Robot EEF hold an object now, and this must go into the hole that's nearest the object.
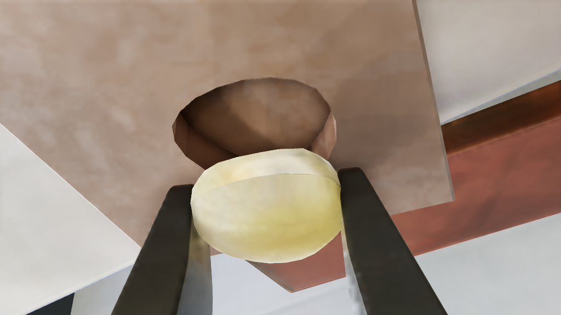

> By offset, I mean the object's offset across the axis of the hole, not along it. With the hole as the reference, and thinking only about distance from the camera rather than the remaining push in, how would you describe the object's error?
Further from the camera than the target
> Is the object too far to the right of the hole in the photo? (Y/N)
Y
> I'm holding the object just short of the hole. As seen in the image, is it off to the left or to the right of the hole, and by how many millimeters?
To the right, 1.7 mm
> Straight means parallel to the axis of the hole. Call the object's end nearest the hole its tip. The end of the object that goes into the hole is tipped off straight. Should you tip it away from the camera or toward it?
away
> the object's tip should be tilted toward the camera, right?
no
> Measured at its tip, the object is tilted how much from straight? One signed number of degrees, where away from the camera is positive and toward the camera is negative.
-11°
